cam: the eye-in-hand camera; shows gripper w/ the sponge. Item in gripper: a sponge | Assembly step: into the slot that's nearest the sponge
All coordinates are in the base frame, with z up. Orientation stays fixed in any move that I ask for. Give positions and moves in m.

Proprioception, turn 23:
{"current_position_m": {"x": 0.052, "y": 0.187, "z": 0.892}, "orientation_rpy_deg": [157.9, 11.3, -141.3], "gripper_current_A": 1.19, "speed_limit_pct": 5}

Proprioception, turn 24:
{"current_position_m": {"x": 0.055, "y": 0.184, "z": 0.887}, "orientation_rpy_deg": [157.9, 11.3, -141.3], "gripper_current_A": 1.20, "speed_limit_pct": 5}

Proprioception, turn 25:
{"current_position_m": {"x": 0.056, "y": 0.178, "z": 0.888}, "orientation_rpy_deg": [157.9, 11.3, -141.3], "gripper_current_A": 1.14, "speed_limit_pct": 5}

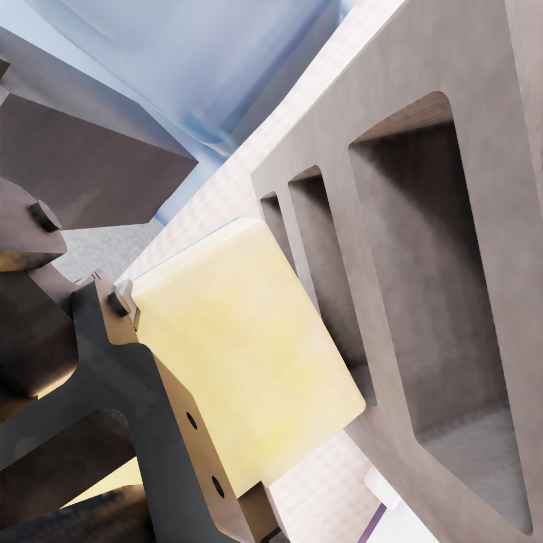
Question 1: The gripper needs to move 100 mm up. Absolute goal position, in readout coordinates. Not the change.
{"x": 0.056, "y": 0.178, "z": 0.988}
